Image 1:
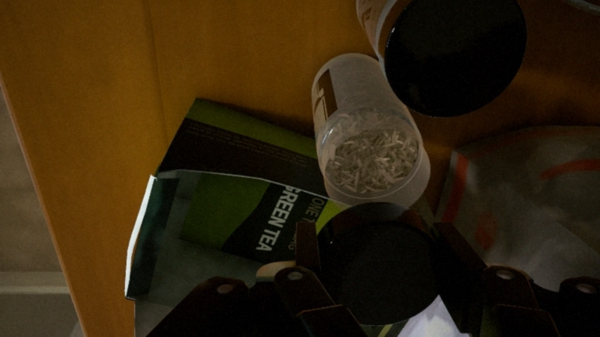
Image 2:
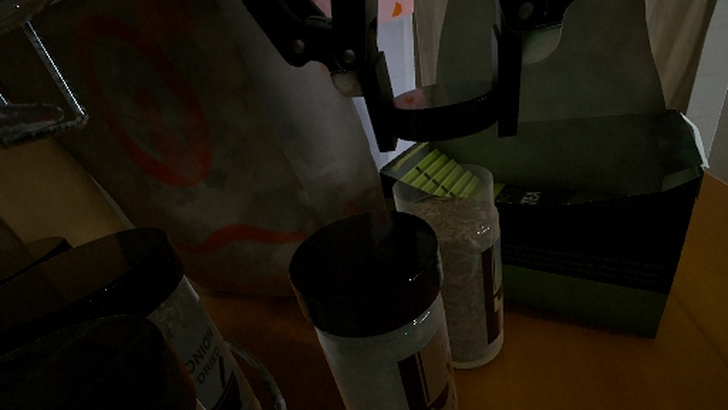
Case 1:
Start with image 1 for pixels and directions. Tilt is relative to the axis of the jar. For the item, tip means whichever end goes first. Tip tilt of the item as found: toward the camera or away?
As found, the tip is tilted 4° away from the camera.

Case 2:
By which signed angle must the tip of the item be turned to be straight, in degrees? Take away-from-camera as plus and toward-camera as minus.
-4°

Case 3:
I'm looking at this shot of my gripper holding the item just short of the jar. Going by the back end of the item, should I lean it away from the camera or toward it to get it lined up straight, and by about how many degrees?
Away from the camera, 4°

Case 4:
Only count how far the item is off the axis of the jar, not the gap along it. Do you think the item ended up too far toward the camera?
No

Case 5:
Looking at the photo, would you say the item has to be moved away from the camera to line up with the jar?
No

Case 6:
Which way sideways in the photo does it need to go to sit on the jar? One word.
right
